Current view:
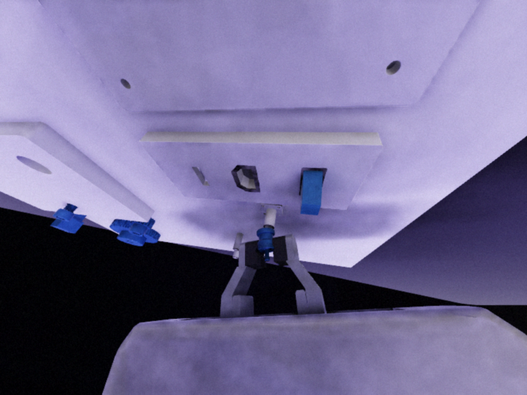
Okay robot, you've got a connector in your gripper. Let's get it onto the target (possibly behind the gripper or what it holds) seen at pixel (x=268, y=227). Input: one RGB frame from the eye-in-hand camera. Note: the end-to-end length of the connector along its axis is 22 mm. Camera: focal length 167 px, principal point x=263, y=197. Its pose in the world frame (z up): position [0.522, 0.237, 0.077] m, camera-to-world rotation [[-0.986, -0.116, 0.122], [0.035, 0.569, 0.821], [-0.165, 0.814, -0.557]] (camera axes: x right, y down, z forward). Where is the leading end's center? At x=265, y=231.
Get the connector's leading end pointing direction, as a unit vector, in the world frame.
[0.21, -0.02, -0.98]
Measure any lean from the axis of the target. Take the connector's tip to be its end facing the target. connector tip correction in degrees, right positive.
12
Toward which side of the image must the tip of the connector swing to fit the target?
Right
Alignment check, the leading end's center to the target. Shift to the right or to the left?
right
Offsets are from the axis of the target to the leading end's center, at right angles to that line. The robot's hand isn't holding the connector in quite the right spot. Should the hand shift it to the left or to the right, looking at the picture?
It should shift it to the right.
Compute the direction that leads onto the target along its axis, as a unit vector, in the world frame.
[0.00, 0.00, -1.00]
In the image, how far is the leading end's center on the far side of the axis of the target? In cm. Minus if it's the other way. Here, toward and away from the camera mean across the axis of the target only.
0.1
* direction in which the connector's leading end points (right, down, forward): [-0.05, -0.83, 0.55]
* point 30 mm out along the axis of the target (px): x=262, y=268
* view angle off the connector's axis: 68°
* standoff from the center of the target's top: 0.3 cm
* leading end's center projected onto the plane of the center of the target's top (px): x=266, y=227
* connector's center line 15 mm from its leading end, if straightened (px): x=262, y=250
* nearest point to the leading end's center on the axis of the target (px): x=268, y=231
